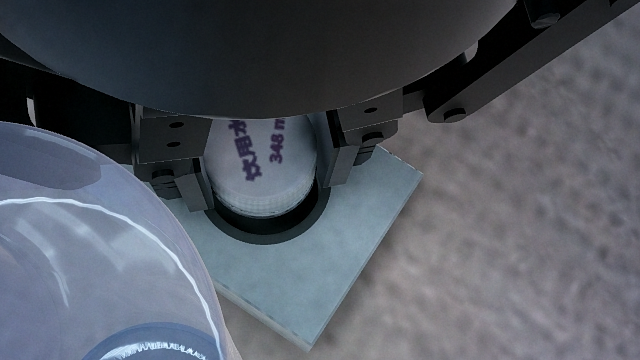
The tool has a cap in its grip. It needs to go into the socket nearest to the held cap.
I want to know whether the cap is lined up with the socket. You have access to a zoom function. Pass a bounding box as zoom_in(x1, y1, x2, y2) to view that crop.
zoom_in(120, 20, 360, 260)
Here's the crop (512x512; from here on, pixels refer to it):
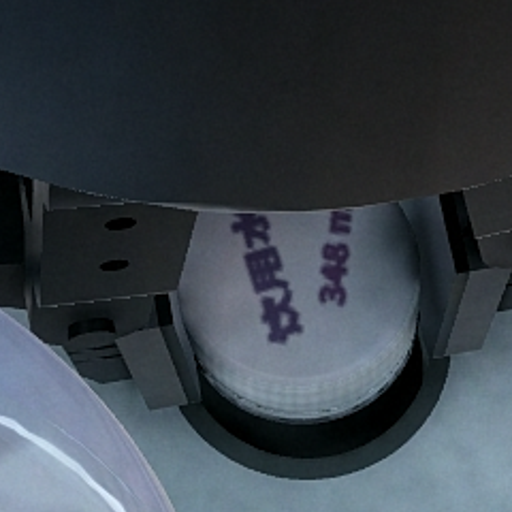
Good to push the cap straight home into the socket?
Not yet. Swing the cap's tail end 5.5° away from the viewer, pivoting on its lower end. Move the cap 0.9 mm to the right and 2.9 mm toward the viewer. Then guide it straight in.
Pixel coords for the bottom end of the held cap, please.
(301,307)
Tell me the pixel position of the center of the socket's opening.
(306,338)
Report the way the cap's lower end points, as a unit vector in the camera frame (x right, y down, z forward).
[-0.08, 0.23, 0.97]
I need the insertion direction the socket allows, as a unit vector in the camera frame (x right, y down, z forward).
[-0.09, 0.32, 0.94]
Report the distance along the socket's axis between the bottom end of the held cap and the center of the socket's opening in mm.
3.9 mm
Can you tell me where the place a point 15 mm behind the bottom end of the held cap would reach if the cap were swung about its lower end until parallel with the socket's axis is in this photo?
(303,266)
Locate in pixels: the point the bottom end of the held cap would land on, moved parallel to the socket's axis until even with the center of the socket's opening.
(301,317)
